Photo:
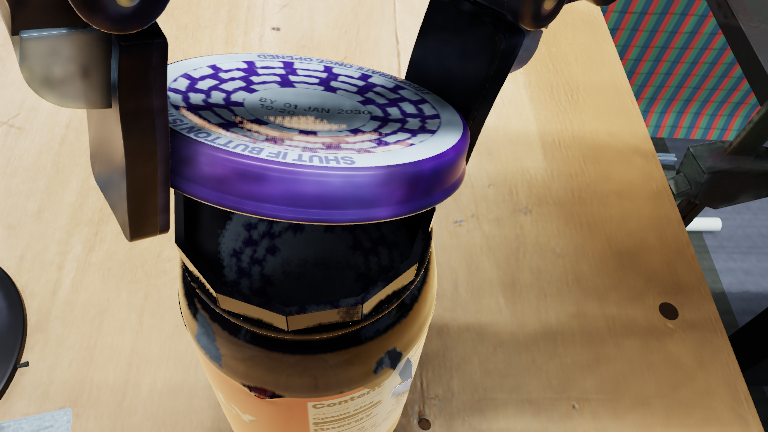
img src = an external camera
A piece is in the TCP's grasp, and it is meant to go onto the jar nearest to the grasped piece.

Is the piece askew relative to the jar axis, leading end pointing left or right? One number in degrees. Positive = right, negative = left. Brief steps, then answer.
Leading end at (304, 142)
10 mm back along its center line: (309, 95)
If it were straight, that would be at (303, 106)
The difference has a component of 7.1 px right
At about 5.18 px/mm, that's 7.1 / 5.18 = 1.4 mm
Its top leans asin(1.4 / 10) = 8° that way, so its leading end points left
So: -8
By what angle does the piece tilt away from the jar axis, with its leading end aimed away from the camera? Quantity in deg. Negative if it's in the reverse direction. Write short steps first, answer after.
If it were straight, the piece would be seen about 42° from end-on
It's seen about 67° from end-on
Its top leans 67 - 42 = 25° farther from the camera, so its leading end points closer to the camera
So: -25
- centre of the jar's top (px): (306, 196)
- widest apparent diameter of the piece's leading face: 337 px
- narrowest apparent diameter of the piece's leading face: 133 px
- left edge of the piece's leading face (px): (132, 126)
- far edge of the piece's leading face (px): (293, 89)
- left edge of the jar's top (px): (171, 203)
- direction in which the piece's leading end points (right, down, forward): [-0.15, 0.86, 0.48]
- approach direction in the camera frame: [-0.07, 0.57, 0.82]
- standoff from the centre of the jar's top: 19.1 mm
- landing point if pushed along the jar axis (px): (307, 197)
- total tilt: 26°
